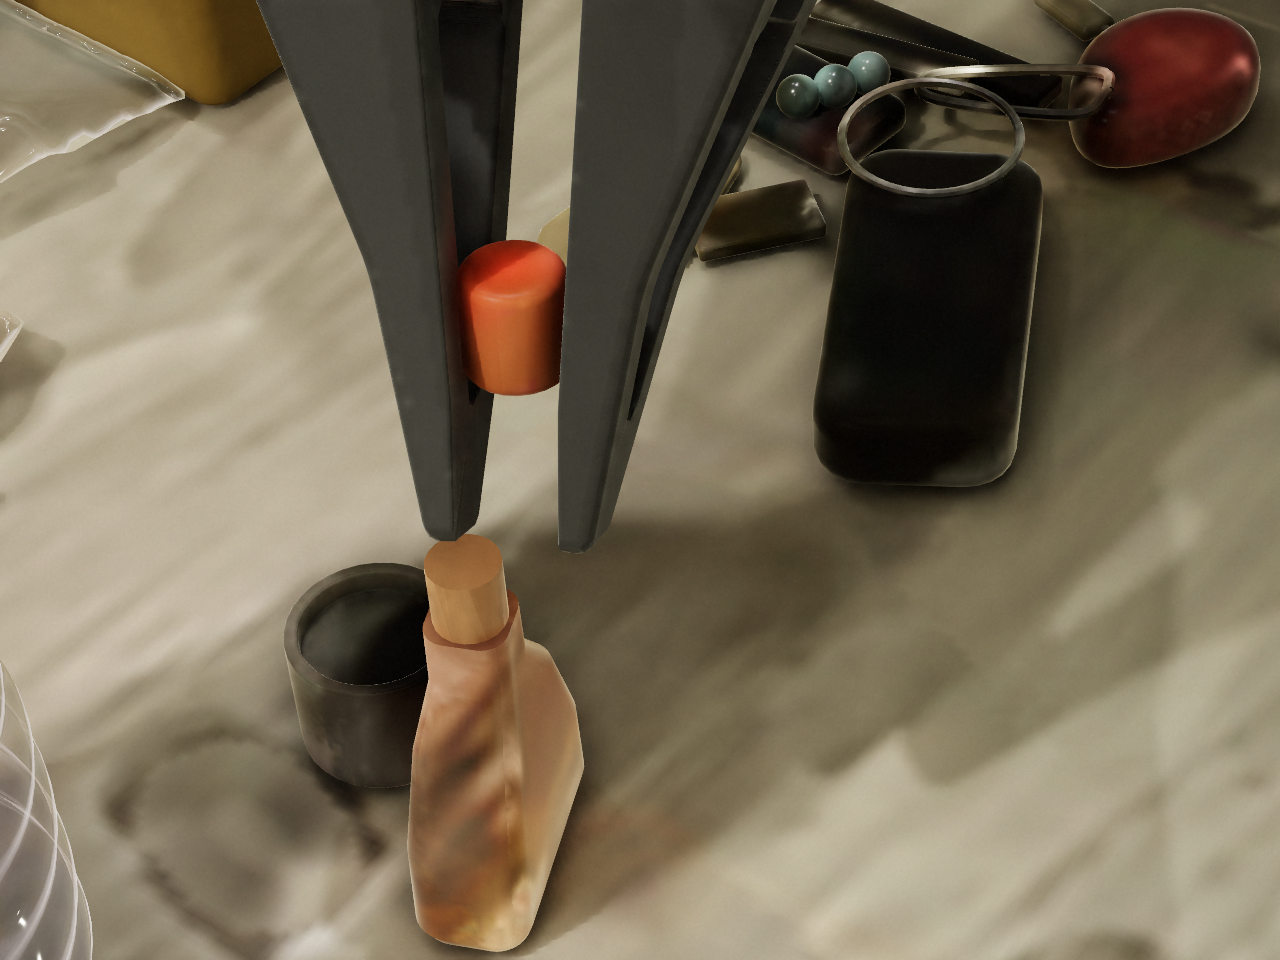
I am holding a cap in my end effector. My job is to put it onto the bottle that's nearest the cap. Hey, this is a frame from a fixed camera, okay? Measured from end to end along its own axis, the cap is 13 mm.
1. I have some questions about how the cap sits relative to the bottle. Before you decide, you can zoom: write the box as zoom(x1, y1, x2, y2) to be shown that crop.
zoom(290, 210, 800, 720)
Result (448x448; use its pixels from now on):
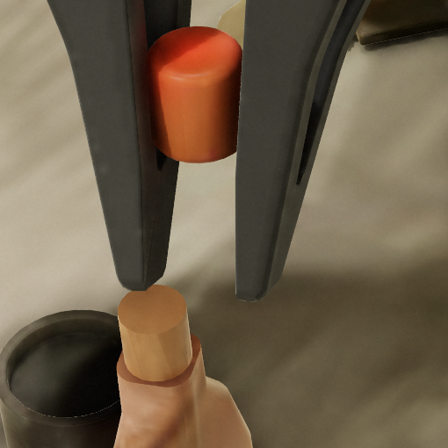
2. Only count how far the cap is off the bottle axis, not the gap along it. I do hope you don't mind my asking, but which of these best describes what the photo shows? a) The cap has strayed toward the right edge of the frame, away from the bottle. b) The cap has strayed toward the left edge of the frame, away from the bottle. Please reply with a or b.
a
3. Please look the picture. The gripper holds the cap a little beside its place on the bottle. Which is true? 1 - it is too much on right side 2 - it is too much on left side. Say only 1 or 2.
1
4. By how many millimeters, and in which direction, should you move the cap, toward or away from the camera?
2.3 mm away from the camera
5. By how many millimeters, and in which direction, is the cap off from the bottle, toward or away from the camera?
2.3 mm toward the camera
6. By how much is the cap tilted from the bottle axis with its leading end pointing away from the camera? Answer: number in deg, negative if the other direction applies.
-4
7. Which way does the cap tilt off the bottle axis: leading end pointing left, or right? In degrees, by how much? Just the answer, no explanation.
1° left
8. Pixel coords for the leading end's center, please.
(201, 136)
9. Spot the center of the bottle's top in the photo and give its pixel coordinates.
(151, 309)
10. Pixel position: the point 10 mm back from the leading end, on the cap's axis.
(195, 72)
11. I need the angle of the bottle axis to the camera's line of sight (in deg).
44
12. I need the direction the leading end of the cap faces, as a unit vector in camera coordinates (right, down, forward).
[0.04, 0.76, 0.65]
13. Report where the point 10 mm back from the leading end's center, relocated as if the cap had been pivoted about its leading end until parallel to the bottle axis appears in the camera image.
(194, 76)
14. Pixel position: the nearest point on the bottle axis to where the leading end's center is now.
(127, 133)
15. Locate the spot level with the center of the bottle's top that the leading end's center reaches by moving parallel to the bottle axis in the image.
(221, 312)
